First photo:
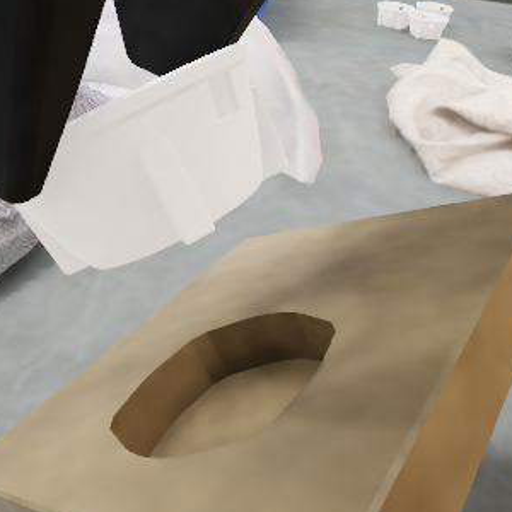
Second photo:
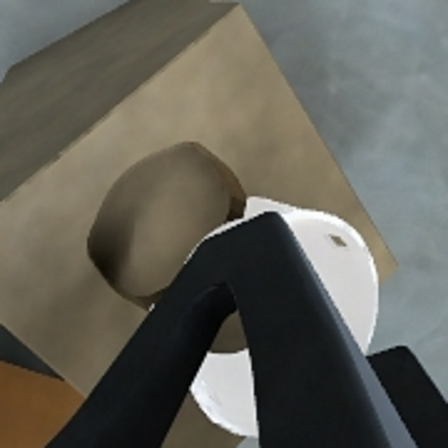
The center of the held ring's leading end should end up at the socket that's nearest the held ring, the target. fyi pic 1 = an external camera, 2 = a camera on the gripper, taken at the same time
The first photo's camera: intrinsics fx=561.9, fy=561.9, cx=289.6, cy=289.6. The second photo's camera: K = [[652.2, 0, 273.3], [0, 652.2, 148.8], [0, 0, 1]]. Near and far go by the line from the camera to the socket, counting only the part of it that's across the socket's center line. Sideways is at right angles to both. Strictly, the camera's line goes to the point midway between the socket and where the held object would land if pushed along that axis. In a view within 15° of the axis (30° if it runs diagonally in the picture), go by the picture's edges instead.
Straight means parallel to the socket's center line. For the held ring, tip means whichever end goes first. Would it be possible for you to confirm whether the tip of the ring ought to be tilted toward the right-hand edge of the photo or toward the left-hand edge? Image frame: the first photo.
It ought to be tilted toward the left-hand edge.
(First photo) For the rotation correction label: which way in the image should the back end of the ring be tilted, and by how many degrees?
Right, 2.2°
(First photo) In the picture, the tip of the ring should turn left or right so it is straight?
left
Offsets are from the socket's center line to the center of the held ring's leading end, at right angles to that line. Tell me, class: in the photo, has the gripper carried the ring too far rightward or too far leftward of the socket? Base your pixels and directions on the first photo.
It has carried it too far rightward.
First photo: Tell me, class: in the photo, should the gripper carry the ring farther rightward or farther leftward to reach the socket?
It should carry it farther leftward.
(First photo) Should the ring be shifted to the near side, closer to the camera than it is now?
Yes
